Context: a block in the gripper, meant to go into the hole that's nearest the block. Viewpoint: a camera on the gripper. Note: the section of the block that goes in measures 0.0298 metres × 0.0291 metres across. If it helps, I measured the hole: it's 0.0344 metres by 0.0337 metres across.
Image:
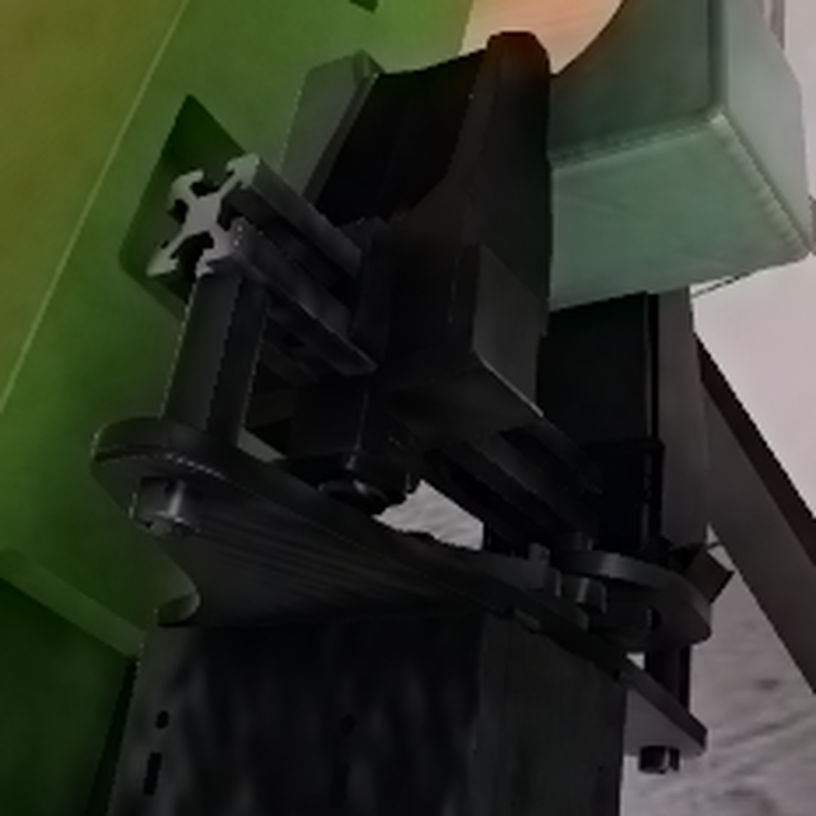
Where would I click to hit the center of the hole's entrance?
(224, 242)

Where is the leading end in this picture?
(343, 211)

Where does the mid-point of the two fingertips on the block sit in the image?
(541, 150)

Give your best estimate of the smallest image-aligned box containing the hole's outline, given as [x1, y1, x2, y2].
[114, 90, 315, 396]

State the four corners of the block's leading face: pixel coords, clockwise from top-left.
(299, 67), (415, 188), (387, 352), (255, 238)

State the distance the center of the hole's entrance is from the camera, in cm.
19.6 cm

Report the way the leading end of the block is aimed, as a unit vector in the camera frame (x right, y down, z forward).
[-0.87, 0.25, 0.43]

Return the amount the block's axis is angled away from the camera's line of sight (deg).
56

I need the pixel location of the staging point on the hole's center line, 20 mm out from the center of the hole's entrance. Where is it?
(327, 215)

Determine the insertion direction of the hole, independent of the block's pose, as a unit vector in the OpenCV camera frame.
[-0.86, 0.24, 0.44]

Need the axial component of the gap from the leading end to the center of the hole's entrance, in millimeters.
26.2

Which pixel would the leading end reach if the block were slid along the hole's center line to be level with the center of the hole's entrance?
(204, 248)

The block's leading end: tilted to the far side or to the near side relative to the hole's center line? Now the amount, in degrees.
1 deg to the near side

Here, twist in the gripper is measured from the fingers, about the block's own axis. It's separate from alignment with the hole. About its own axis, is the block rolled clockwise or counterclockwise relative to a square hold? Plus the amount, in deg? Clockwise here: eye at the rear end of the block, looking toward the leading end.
0 deg

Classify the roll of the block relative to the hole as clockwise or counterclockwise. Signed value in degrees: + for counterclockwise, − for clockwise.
5

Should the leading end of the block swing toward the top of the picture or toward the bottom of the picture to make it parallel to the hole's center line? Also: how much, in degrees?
0 deg

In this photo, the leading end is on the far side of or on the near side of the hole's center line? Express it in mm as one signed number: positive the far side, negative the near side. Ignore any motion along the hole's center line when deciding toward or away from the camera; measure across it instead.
-4.9
